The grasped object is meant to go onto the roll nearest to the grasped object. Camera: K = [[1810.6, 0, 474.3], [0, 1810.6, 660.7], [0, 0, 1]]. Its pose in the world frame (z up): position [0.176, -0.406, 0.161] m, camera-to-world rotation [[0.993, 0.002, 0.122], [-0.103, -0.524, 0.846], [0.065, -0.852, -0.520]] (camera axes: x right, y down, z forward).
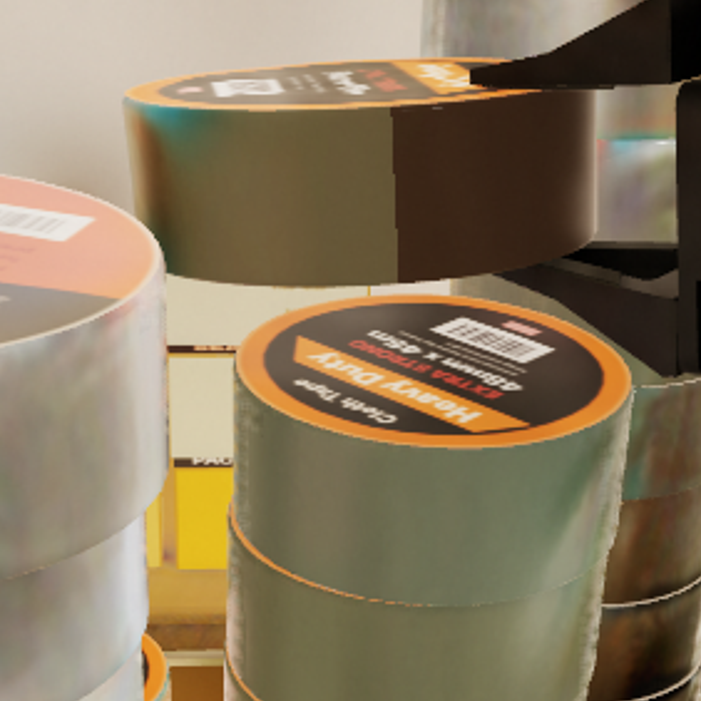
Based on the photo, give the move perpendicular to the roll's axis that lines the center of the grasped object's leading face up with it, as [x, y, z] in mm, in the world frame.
[22.9, 15.2, 0.0]

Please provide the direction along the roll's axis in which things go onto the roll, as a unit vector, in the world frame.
[0.00, 0.00, -1.00]

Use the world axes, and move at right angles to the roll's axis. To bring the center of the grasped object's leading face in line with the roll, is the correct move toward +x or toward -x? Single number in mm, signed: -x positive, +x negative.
-23

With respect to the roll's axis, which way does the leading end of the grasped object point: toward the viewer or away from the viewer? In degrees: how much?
8 degrees toward

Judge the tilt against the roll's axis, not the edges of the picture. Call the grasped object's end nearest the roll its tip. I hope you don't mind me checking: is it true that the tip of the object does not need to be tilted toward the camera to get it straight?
Yes

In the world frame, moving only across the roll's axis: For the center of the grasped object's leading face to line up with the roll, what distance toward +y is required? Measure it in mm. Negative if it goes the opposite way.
15

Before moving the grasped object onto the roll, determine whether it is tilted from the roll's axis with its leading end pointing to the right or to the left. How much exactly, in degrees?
6 degrees right

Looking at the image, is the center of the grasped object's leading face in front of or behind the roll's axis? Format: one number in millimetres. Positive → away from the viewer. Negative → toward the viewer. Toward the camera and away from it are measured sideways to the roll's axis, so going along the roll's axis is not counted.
-17

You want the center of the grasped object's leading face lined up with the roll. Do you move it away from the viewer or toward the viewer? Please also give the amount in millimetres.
17 mm away
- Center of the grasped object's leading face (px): (368, 241)
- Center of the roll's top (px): (434, 363)
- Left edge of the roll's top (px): (234, 352)
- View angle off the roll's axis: 68 degrees
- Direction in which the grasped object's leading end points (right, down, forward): [0.03, 0.92, 0.40]
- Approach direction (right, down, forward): [-0.07, 0.85, 0.52]
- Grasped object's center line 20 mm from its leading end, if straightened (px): (371, 173)
